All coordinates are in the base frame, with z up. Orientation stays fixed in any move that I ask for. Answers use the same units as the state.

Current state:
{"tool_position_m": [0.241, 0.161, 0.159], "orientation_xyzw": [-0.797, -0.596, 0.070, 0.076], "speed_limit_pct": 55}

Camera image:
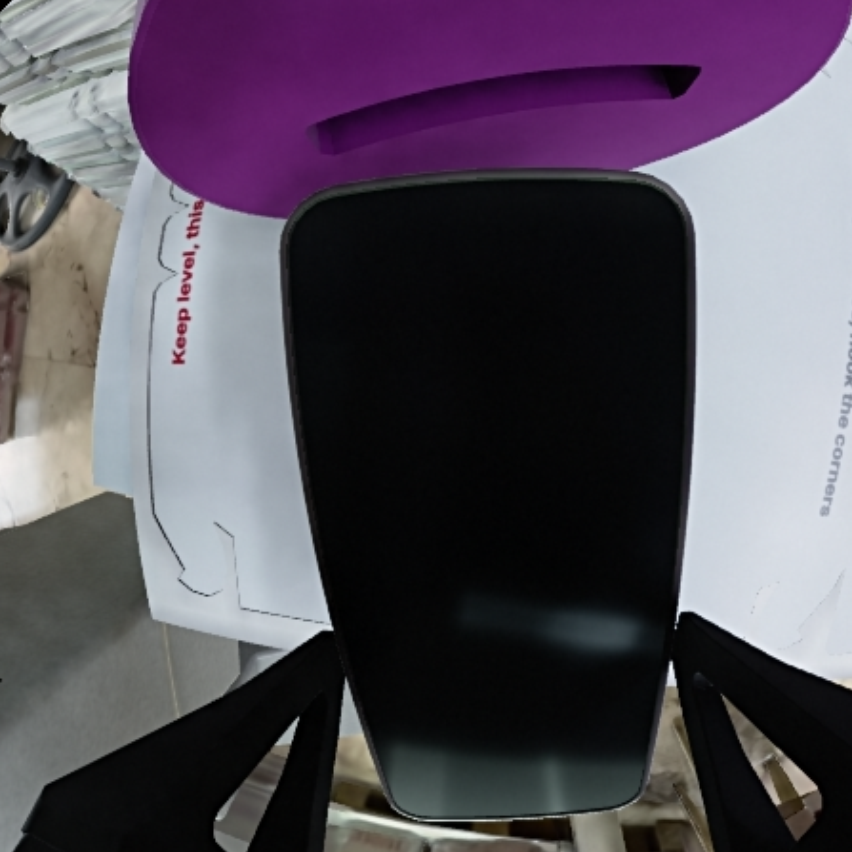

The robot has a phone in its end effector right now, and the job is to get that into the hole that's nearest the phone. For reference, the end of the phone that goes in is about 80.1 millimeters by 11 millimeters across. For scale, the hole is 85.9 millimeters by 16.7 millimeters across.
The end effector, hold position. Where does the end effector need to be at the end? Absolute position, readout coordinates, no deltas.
[0.241, 0.161, 0.159]
